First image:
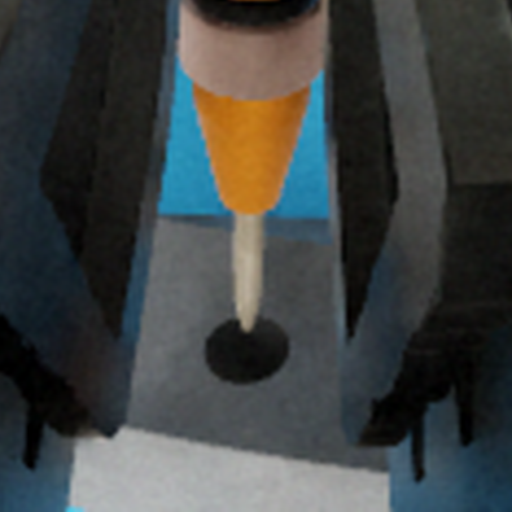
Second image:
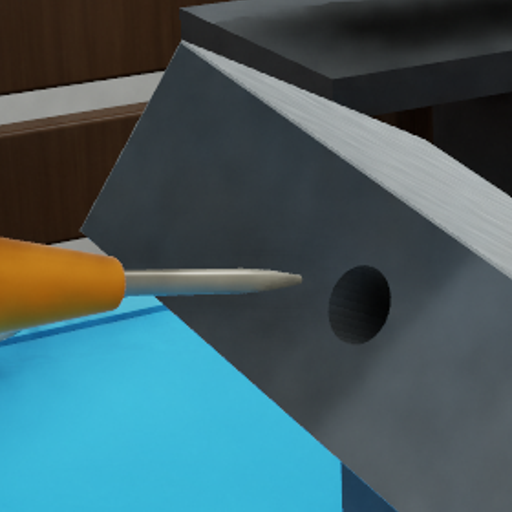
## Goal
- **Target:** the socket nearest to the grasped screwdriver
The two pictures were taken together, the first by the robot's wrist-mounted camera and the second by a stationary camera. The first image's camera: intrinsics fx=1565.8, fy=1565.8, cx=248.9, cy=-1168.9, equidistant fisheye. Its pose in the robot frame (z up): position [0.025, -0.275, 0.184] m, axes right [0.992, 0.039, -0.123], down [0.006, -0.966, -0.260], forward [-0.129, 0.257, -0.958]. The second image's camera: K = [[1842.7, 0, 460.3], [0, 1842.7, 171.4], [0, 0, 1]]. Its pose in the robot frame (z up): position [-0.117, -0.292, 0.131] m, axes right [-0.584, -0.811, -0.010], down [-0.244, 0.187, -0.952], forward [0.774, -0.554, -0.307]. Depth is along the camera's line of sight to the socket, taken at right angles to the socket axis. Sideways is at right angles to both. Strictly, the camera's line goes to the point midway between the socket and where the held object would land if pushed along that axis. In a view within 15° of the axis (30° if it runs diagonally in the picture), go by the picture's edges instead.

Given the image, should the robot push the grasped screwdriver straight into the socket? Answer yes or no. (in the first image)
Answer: No. Tilt the grasped screwdriver's rear end 18° to the left and 7° toward the viewer, pivoting on its leading end. Move the grasped screwdriver 1 mm to the left and 1 mm away from the viewer. Then push it straight in.
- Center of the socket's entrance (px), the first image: [246, 349]
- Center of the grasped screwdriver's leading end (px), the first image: [247, 327]
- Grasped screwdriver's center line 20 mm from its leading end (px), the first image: [250, 181]
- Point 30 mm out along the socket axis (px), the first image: [153, 209]
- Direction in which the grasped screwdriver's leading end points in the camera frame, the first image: [-0.01, 1.00, -0.05]
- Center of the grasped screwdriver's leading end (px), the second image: [299, 279]
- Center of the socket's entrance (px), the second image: [359, 304]
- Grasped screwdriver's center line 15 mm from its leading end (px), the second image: [147, 282]
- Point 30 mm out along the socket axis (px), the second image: [116, 236]
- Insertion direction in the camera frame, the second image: [0.59, 0.23, 0.77]
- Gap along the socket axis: 7 mm
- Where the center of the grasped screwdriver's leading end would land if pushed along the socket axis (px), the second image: [348, 293]
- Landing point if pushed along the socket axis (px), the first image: [265, 354]
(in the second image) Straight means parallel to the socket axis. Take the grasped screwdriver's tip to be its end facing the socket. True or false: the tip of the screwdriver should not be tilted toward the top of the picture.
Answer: True
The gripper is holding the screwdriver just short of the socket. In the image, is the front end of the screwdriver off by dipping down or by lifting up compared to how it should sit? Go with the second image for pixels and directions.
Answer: up
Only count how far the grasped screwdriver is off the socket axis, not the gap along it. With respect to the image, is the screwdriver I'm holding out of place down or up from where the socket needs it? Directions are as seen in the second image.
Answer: up
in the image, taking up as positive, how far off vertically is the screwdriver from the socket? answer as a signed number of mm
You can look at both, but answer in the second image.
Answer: +1 mm
